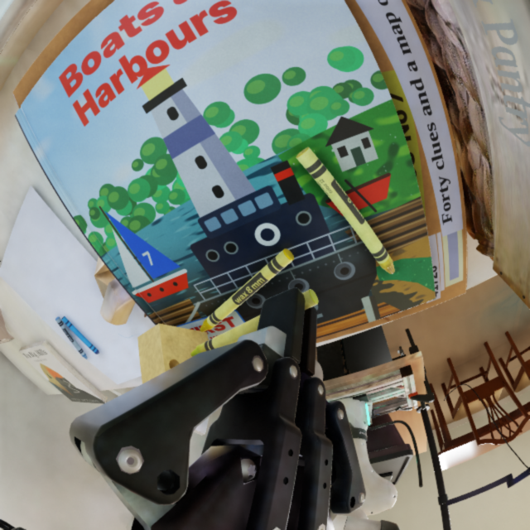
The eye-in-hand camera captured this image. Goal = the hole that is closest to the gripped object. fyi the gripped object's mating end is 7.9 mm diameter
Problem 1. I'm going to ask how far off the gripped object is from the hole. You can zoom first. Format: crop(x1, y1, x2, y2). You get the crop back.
crop(130, 320, 230, 420)
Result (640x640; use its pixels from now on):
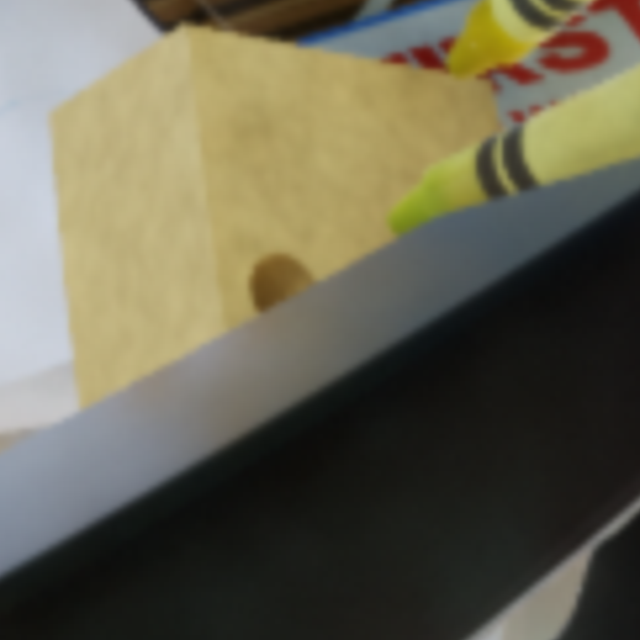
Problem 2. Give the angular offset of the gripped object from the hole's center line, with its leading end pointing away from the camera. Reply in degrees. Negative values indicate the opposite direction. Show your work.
Leading end at (394, 225)
30 mm back along its center line: (597, 134)
If it were straight, that would be at (600, 129)
The difference has a component of 4.5 px closer to the camera
At about 6.75 px/mm, that's 4.5 / 6.75 = 0.7 mm
Its tail end leans asin(0.7 / 30) = 1° that way, so its leading end points farther from the camera
So: +1
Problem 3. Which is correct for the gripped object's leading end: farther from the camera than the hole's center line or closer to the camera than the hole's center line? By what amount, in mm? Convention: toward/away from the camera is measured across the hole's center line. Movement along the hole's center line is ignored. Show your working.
Leading end at (394, 225), hole at (285, 294)
Gap along the axis ≈ 6.9 mm
Pushed straight in, it lands at (353, 243)
Its miss has a component of 83.5 px farther from the camera
Scale that way ≈ 7.19 px/mm
Offset = 83.5 / 7.19 = 11.6 mm
So: 11.6 mm farther
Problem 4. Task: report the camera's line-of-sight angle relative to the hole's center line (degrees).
40
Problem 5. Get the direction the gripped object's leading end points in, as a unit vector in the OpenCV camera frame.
[-0.78, 0.48, 0.41]
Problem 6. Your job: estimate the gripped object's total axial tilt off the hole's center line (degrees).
1
